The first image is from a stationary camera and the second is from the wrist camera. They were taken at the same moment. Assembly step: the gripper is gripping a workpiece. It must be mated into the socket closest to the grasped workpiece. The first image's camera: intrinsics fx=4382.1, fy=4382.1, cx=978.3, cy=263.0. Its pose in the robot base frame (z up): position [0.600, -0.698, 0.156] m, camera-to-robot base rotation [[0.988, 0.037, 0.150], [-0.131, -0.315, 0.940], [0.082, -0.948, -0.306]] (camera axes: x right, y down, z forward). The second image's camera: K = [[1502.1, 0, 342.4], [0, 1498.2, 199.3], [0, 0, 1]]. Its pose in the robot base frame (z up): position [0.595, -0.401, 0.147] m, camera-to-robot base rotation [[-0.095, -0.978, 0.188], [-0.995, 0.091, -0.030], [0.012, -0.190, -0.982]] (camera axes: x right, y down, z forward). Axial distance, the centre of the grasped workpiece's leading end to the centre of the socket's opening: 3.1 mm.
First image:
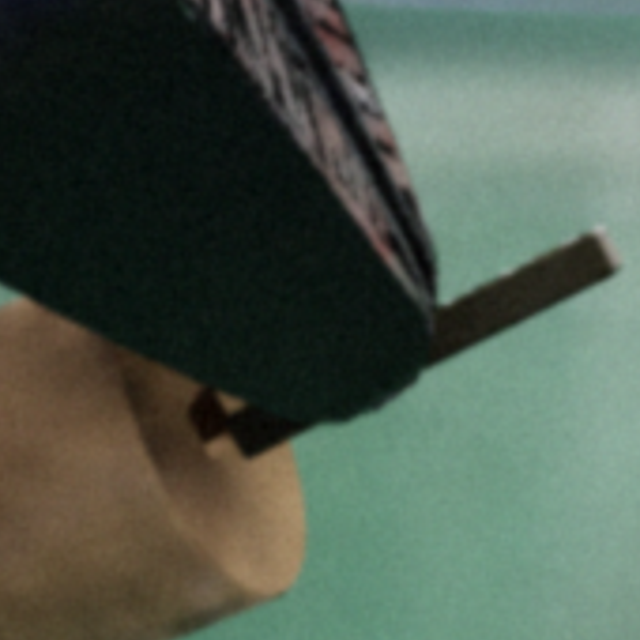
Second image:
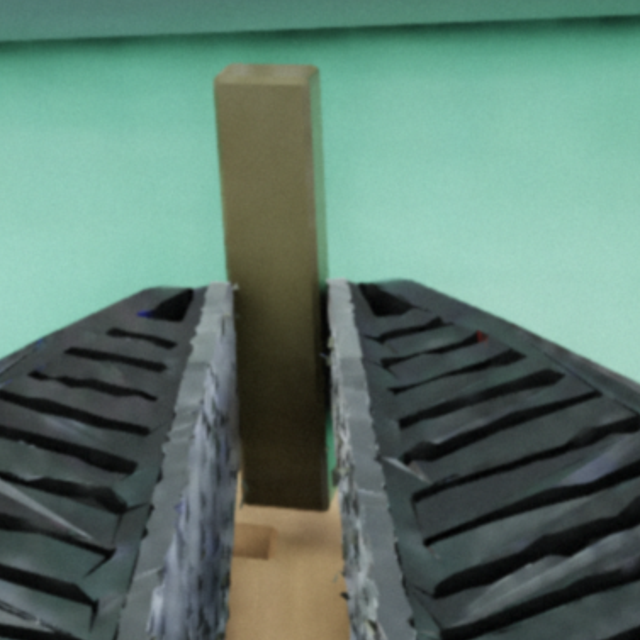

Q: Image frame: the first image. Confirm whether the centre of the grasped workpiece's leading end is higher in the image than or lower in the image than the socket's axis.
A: Lower

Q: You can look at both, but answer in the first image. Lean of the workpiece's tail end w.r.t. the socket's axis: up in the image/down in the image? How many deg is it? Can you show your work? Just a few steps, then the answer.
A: Leading end at [240, 435]
30 mm back along its center line: [610, 248]
If it were straight, that would be at [610, 277]
The difference has a component of 27.9 px up in the image
At about 14.1 px/mm, that's 27.9 / 14.1 = 2.0 mm
Its tail end leans asin(2.0 / 30) = 4° that way, so its leading end points down in the image
Answer: 4° up

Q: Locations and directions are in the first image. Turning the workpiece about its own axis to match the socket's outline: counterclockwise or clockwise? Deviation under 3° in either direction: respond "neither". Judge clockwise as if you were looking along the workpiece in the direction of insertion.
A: Counterclockwise

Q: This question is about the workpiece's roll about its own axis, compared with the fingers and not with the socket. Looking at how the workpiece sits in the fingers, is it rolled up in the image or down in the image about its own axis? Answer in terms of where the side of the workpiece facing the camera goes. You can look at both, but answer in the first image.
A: Up

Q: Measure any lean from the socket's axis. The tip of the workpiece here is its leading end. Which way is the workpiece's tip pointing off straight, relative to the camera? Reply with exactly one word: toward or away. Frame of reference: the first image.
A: toward

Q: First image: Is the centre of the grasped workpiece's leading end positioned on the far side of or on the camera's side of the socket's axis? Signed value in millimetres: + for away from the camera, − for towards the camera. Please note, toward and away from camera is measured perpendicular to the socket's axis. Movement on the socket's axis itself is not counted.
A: -3.7

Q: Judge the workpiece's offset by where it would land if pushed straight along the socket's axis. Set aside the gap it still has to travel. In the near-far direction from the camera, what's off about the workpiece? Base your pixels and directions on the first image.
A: It's too near the camera.
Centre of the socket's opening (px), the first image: [211, 420]
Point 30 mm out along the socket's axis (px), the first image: [576, 265]
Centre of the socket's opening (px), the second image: [226, 538]
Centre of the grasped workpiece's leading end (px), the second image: [290, 498]
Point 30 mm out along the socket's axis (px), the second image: [269, 113]
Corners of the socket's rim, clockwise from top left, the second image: [180, 516], [278, 526], [274, 560], [172, 550]
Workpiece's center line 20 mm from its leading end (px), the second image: [275, 223]
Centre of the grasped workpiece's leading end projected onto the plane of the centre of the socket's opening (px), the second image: [286, 538]
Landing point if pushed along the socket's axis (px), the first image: [203, 450]

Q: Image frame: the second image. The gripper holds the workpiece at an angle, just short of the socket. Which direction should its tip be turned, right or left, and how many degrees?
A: Left, 9 degrees
